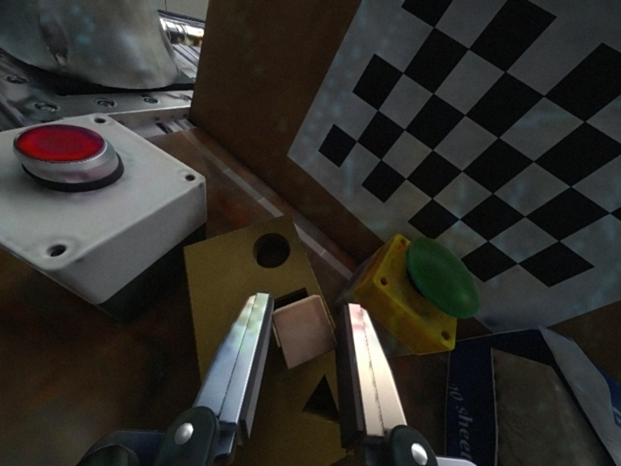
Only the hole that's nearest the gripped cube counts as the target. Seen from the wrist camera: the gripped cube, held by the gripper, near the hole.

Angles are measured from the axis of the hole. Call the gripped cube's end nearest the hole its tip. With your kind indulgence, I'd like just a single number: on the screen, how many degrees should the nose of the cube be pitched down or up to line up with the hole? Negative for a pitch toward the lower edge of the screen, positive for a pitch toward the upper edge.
-9°
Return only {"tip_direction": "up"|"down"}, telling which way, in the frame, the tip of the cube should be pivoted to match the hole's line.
{"tip_direction": "down"}
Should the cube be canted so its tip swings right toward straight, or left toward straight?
Right
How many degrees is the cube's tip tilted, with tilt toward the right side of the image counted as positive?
-4°
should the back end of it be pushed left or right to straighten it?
left
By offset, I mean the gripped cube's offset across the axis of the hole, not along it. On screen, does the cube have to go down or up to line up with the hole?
Up
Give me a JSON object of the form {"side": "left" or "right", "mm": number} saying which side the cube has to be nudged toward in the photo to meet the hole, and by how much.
{"side": "left", "mm": 5}
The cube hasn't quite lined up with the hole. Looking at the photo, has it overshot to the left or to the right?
It has overshot to the right.
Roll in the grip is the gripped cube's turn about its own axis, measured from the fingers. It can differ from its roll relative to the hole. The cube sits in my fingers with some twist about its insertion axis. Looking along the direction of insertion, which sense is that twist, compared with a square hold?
Counterclockwise
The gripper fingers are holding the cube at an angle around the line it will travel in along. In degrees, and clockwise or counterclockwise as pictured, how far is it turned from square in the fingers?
26 degrees, counterclockwise
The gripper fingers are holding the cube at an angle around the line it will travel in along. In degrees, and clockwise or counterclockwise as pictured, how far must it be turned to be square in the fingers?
26 degrees, clockwise
